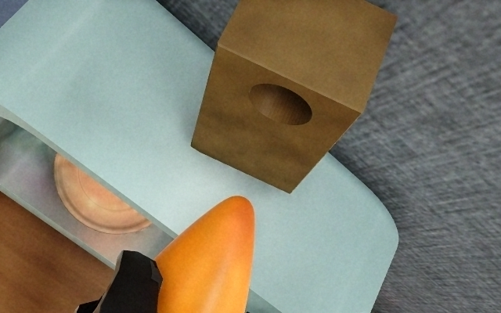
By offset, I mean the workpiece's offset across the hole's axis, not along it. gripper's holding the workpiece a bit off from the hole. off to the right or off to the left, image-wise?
to the right
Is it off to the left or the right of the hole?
right
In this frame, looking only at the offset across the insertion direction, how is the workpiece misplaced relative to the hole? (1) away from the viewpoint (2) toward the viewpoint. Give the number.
2
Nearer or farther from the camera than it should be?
nearer
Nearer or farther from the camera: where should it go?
farther
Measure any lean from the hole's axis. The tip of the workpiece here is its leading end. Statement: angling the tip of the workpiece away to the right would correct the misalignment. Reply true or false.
false
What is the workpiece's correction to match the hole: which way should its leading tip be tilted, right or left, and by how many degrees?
Left, 4 degrees
